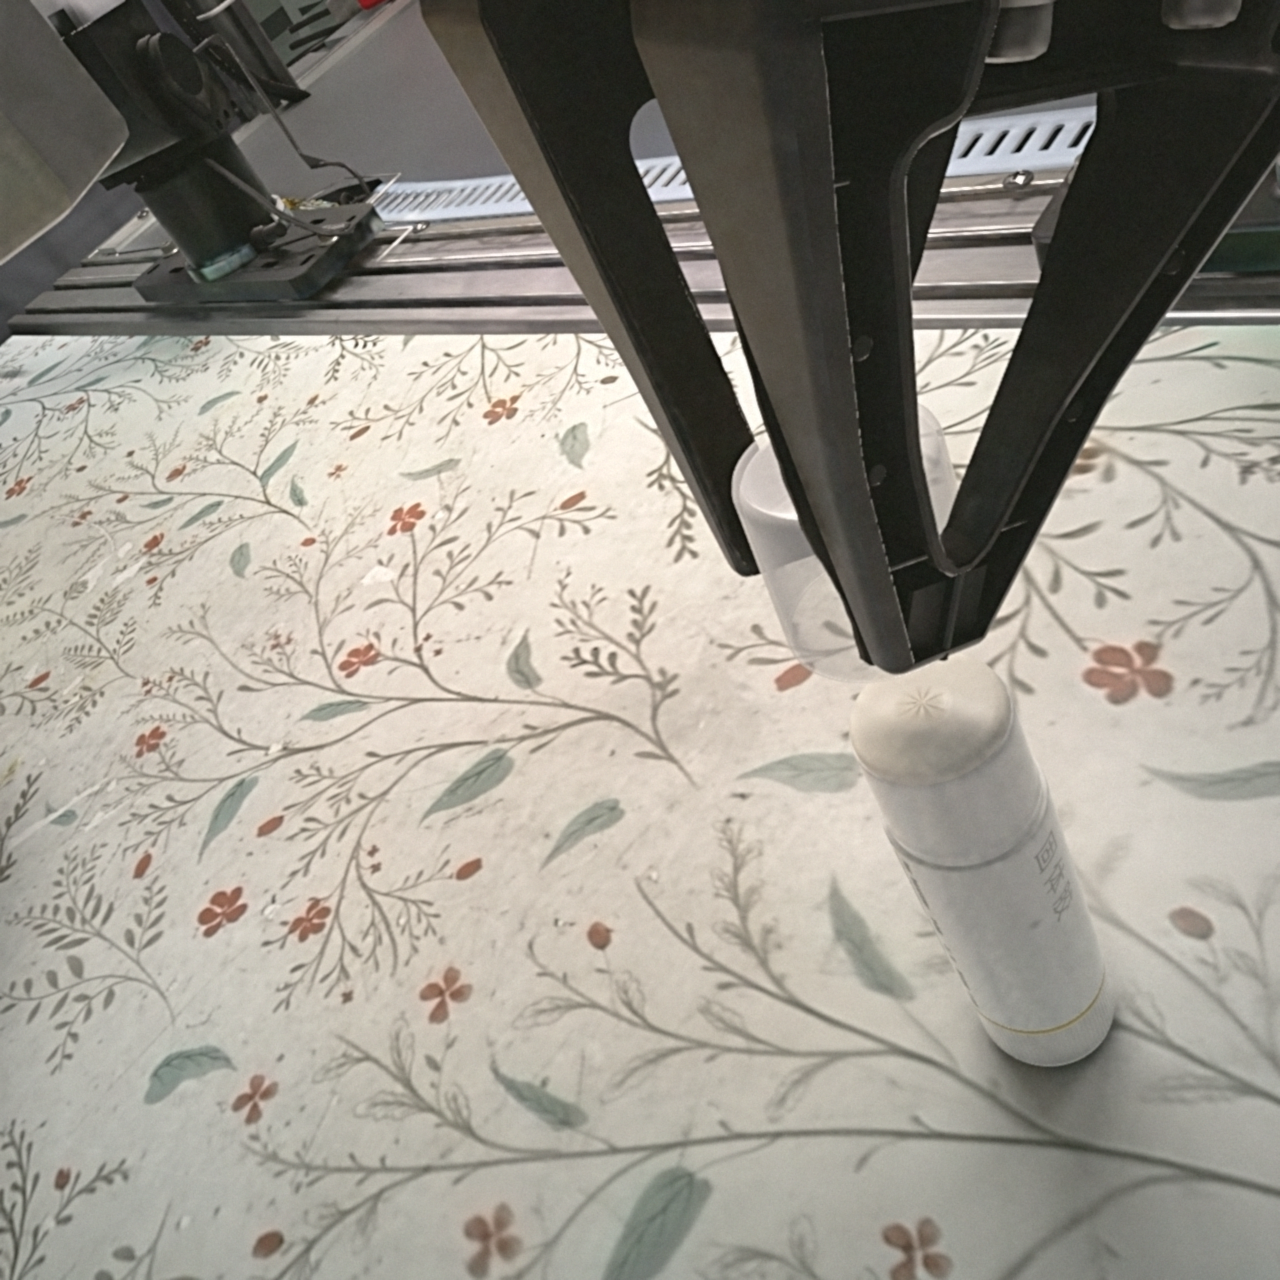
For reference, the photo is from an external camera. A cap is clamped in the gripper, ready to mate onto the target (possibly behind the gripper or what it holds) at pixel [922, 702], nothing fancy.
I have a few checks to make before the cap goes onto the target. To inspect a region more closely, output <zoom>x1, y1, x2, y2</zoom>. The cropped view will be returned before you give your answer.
<zoom>790, 530, 1100, 840</zoom>
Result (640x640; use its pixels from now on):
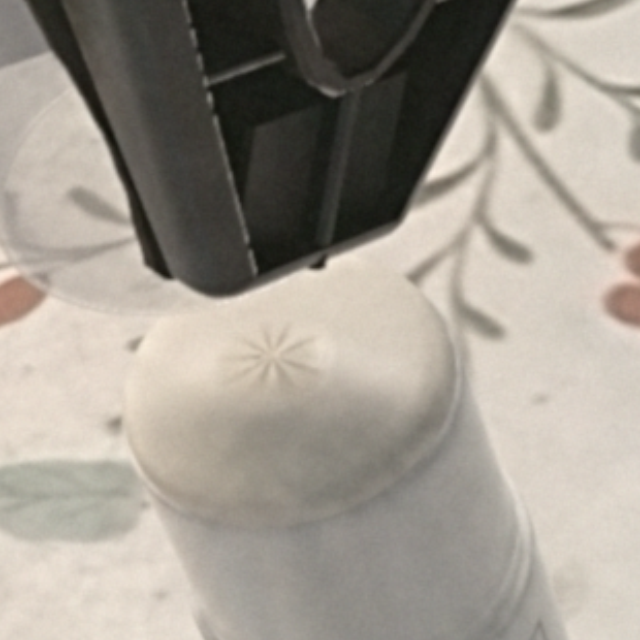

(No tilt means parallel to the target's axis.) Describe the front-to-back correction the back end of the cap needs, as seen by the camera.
Leaning toward the camera

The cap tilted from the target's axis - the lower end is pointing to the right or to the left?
left

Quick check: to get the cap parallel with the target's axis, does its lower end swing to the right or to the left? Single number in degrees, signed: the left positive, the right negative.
-3
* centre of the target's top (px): [273, 357]
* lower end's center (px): [192, 166]
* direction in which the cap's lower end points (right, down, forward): [0.36, 0.70, 0.61]
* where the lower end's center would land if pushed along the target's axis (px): [270, 355]
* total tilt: 4°
